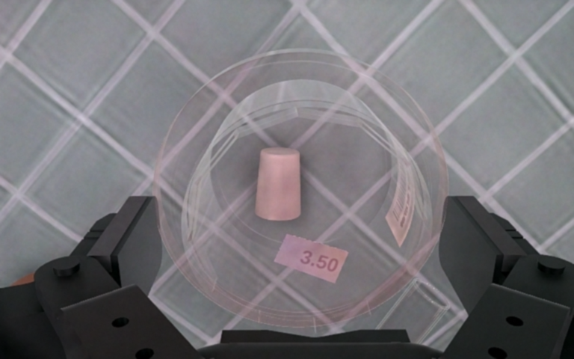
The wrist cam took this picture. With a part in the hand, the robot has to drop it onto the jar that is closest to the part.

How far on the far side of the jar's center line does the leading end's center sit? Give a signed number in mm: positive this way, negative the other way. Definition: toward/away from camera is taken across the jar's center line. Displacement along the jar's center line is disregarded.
-15
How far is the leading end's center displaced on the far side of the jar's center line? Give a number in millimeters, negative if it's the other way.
-15
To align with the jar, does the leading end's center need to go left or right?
Right
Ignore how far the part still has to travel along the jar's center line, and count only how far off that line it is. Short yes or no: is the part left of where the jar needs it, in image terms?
Yes
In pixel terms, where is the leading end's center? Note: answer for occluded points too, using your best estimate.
(299, 191)
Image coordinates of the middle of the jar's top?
(306, 231)
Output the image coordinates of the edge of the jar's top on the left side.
(187, 242)
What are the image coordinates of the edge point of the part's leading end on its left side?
(162, 204)
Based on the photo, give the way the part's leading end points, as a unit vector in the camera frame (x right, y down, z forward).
[-0.01, -0.35, 0.94]
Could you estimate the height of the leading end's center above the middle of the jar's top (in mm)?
4
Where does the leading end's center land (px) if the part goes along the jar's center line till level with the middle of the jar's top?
(299, 187)
